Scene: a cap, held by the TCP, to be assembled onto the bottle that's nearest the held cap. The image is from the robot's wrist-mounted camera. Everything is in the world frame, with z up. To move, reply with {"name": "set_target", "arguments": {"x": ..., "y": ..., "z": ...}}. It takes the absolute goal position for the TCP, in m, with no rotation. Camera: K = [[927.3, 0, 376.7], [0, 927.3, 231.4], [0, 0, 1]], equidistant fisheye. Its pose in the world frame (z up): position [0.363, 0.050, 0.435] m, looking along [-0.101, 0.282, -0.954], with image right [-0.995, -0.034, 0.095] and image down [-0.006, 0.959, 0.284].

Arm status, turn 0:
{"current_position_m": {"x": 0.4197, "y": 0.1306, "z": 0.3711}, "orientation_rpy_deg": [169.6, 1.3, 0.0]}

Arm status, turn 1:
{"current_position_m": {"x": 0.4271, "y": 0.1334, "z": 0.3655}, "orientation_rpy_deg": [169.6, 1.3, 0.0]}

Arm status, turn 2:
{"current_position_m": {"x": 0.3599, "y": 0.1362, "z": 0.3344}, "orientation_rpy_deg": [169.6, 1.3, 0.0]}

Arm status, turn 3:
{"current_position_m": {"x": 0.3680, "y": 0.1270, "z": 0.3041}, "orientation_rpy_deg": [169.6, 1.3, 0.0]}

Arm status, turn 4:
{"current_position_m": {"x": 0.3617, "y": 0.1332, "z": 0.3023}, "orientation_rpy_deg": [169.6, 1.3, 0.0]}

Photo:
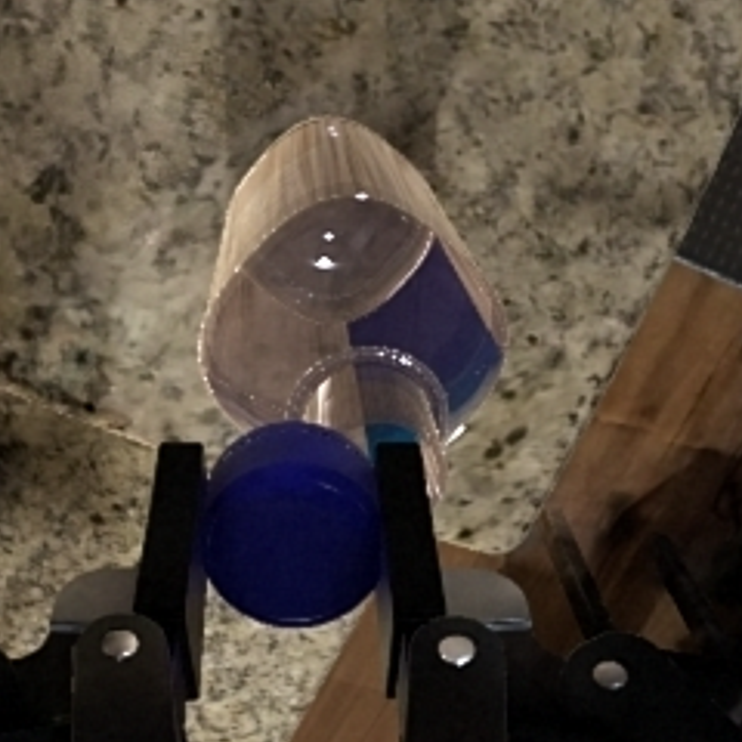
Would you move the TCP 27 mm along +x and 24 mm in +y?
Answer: {"name": "set_target", "arguments": {"x": 0.3887, "y": 0.1572, "z": 0.3023}}
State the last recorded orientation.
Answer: [169.6, 1.3, 0.0]
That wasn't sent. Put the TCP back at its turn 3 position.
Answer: {"name": "set_target", "arguments": {"x": 0.3680, "y": 0.1270, "z": 0.3041}}
